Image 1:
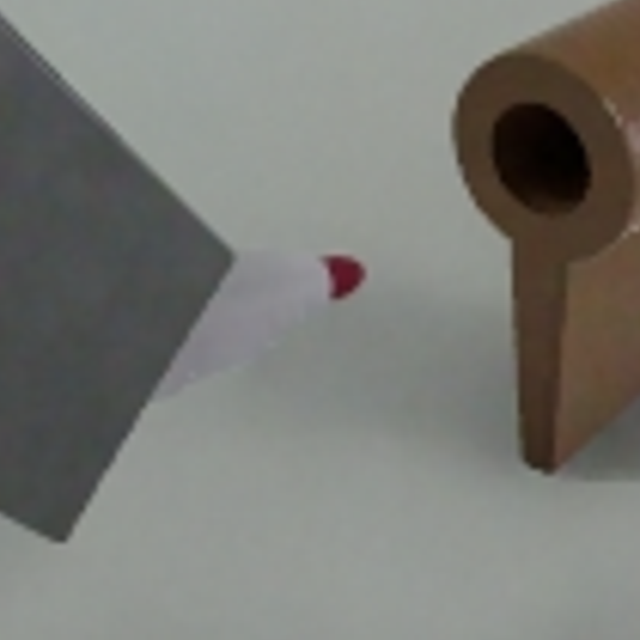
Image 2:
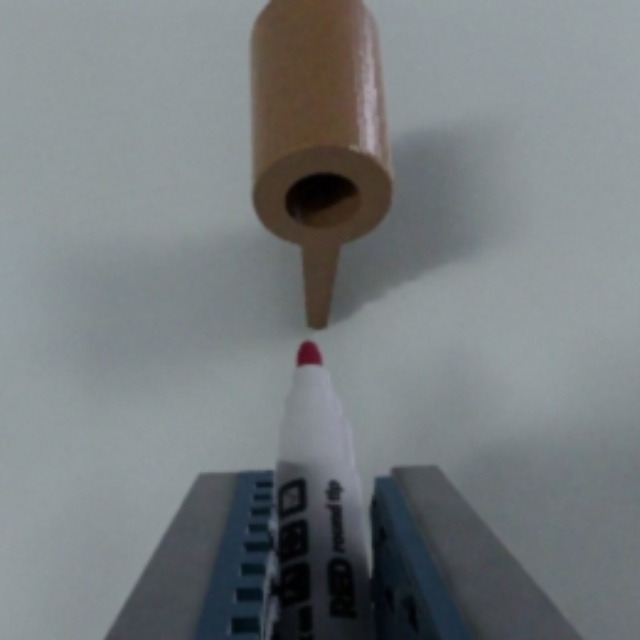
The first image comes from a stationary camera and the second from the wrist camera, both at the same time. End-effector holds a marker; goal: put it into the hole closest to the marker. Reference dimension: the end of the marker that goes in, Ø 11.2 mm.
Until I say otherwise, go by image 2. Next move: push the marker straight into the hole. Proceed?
Not yet. Swing the marker's tail end 16° away from the viewer, pivoting on its leading end. Move the marker 3.6 mm to the right and 2.9 mm toward the viewer. Then slide it straight in.
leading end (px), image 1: (360, 271)
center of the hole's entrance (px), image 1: (539, 159)
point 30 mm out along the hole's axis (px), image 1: (346, 279)
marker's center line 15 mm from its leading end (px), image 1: (249, 299)
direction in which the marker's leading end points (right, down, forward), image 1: [0.49, -0.23, 0.84]
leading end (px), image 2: (308, 342)
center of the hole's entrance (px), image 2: (322, 202)
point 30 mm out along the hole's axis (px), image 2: (331, 364)
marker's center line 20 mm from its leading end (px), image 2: (313, 442)
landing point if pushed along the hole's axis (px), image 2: (302, 215)
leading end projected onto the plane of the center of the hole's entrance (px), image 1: (513, 176)
